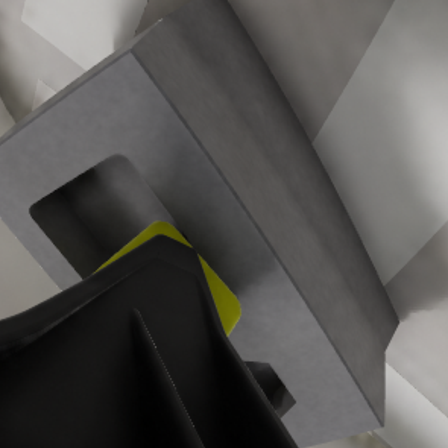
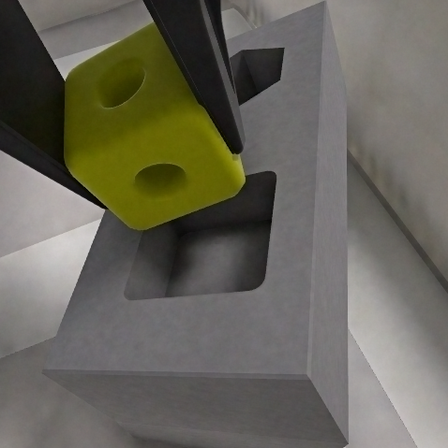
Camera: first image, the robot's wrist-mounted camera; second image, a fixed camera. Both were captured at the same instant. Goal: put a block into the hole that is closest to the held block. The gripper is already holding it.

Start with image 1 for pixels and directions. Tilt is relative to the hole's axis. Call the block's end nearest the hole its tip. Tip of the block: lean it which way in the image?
Left
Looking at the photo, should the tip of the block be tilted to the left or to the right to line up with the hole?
To the left.
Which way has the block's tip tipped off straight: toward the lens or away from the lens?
Away from the lens, by 3.9°.
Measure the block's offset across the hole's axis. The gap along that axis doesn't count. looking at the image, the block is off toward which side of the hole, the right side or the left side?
the right side
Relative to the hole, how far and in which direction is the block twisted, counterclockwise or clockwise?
It's twisted 13.8° counterclockwise.
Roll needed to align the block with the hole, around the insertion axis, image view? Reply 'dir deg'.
cw 13.8
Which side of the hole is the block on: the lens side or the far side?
the far side
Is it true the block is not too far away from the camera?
No
